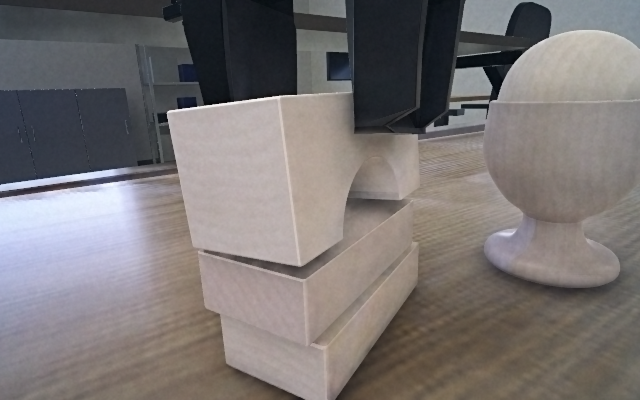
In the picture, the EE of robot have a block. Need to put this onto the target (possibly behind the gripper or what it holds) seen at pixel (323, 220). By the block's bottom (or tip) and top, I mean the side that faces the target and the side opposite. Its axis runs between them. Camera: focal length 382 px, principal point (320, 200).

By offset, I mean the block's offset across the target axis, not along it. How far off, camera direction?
1.5 mm too close to the camera.
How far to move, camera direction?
1.5 mm away from the camera.
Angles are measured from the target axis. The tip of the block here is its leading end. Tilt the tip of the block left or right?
Left
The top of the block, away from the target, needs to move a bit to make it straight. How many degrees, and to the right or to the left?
4° to the right
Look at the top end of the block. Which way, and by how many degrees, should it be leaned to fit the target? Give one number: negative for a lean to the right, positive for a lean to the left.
-4°
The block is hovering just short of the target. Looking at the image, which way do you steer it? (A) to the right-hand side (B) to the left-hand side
B
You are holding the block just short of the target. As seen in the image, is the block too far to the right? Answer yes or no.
Yes
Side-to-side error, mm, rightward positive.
0.6 mm
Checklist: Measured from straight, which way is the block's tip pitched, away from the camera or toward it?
The tip is pitched 2° toward the camera.
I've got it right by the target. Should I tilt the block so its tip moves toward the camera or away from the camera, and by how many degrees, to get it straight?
Tip away from the camera, 2°
